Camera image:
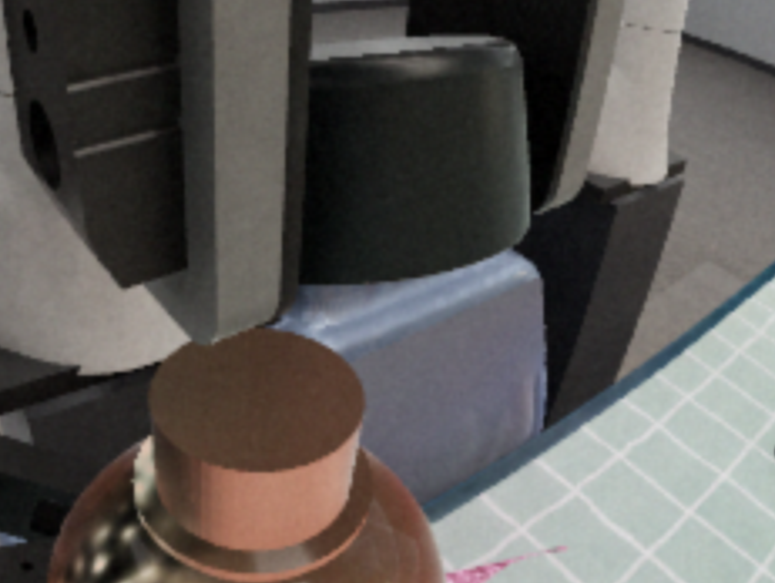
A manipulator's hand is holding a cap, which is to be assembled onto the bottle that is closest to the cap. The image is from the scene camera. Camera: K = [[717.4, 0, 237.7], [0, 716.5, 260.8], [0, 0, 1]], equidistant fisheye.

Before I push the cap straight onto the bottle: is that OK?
No. Tilt the cap's top 10° right and 11° towards the camera, pivoting on its lower end. Move the cap 9.7 mm left and 2.6 mm away from the camera. Then guide it straight on.
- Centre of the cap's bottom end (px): (365, 225)
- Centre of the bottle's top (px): (256, 391)
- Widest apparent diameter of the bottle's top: 216 px
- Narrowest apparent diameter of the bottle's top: 143 px
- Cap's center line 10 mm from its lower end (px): (355, 119)
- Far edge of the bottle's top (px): (267, 327)
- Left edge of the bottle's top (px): (150, 380)
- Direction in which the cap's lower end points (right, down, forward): [0.13, 0.94, 0.32]
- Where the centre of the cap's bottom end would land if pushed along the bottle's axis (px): (340, 414)
